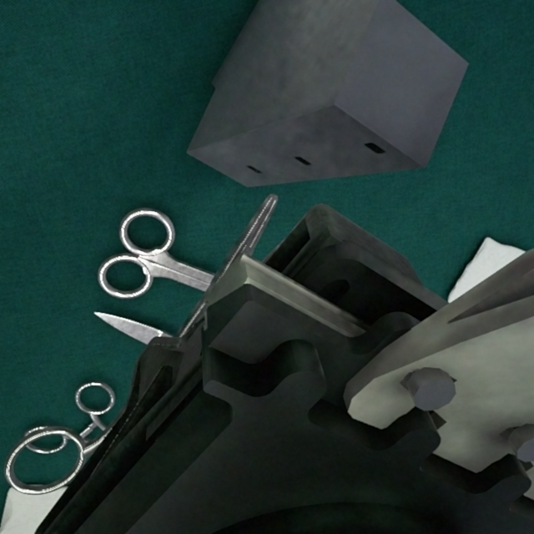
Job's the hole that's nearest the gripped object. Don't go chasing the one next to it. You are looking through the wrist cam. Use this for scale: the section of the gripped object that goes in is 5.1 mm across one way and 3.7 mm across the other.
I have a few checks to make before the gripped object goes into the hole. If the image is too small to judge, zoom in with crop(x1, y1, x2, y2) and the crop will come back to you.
crop(190, 150, 360, 320)
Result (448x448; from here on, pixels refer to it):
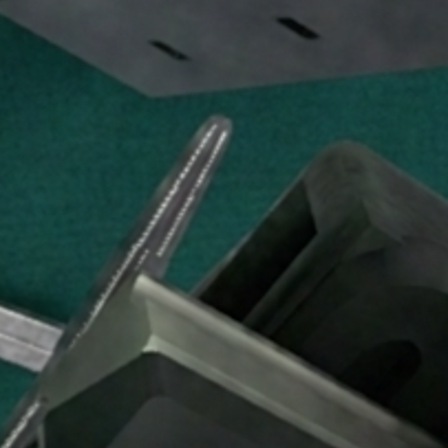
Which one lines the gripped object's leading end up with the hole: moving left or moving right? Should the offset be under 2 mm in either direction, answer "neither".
right
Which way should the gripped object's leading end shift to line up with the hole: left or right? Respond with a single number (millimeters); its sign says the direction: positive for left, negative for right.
-4
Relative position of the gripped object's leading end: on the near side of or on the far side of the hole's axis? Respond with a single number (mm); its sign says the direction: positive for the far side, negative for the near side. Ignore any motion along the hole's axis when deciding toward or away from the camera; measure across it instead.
1
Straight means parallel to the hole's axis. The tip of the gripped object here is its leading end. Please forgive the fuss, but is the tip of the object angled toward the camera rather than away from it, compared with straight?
Yes
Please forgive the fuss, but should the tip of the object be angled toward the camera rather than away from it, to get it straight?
No
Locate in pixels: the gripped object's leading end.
(224, 117)
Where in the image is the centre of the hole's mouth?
(298, 28)
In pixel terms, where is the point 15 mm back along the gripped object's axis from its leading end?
(165, 216)
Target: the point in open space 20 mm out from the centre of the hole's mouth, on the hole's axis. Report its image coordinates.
(237, 167)
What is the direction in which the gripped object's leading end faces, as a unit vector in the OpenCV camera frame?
[0.51, -0.86, -0.03]
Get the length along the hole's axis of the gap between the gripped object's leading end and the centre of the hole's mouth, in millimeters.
14 mm
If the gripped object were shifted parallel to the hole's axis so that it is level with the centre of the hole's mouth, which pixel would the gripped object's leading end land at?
(268, 18)
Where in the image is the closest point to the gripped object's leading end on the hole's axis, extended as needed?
(254, 128)
